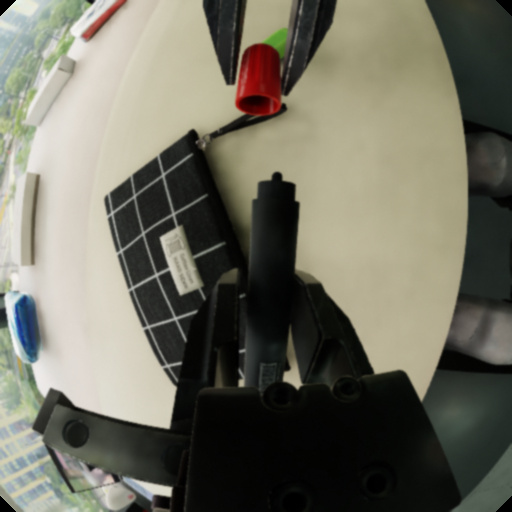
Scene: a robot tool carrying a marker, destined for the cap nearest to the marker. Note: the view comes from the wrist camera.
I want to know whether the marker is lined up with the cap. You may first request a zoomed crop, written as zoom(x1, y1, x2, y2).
zoom(180, 80, 460, 360)
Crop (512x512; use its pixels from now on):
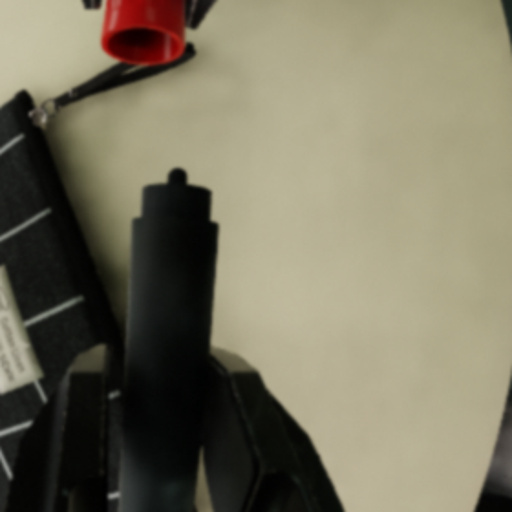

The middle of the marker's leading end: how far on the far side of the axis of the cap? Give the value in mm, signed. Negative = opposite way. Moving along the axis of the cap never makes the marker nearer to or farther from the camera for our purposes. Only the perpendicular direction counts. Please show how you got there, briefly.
Leading end at (178, 167), cap at (142, 46)
Gap along the axis ≈ 29.6 mm
Pushed straight in, it lands at (182, 52)
Its miss has a component of 4.0 px away from the camera
Scale that way ≈ 2.06 px/mm
Offset = 4.0 / 2.06 = 1.9 mm
Answer: 1.9

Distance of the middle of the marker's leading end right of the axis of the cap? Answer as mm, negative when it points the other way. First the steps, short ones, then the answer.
Leading end at (178, 167), cap at (142, 46)
Gap along the axis ≈ 29.6 mm
Pushed straight in, it lands at (182, 52)
Its miss has a component of 39.6 px right
Scale that way ≈ 4.31 px/mm
Offset = 39.6 / 4.31 = 9.2 mm
Answer: 9.2

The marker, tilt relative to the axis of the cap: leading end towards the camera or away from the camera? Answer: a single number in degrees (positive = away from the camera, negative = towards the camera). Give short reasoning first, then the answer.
If it were straight, the marker would be seen about 75° from end-on
It's seen about 76° from end-on
Its tail end leans 76 - 75 = 1° away from the camera, so its leading end points towards the camera
Answer: -1

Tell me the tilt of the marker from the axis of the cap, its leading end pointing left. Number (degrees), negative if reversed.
0

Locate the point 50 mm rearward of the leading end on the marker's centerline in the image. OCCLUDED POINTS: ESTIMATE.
(164, 392)

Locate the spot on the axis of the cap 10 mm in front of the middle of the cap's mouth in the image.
(140, 82)

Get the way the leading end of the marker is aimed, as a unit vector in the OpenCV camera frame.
[0.05, -0.99, -0.11]
